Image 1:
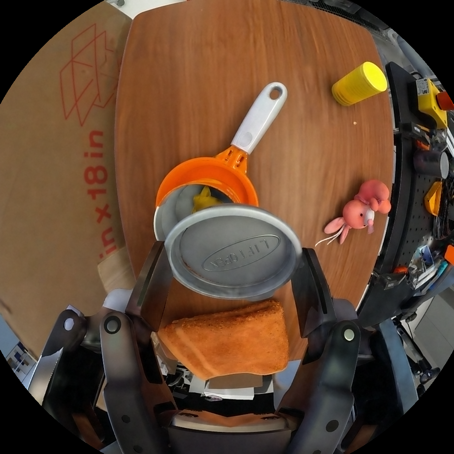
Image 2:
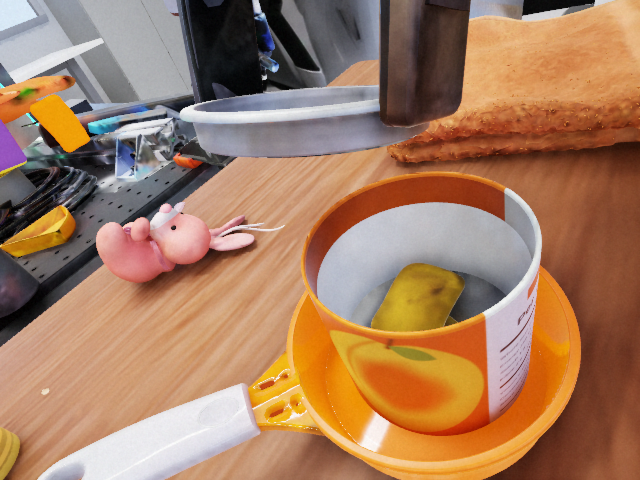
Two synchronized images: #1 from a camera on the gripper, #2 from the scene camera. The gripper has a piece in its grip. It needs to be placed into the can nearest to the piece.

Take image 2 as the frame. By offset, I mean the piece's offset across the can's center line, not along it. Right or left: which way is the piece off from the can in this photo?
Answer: It's off to the left.

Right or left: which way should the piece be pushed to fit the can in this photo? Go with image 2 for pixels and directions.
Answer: It should be pushed to the right.

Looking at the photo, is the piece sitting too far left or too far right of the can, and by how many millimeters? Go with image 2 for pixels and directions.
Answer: Too far left, 17.2 mm

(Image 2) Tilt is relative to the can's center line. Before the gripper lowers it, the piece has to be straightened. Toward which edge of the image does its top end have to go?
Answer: Left

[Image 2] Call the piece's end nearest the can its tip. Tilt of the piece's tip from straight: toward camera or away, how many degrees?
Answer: Toward, 15°

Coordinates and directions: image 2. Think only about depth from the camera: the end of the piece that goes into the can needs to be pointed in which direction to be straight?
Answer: Away from the camera

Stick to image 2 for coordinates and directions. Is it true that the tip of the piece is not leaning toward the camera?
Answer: No

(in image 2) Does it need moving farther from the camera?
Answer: No.

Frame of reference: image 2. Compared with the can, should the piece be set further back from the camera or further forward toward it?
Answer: Further forward

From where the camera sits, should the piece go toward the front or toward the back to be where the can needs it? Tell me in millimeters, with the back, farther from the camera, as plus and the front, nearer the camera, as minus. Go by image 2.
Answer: -17.0 mm
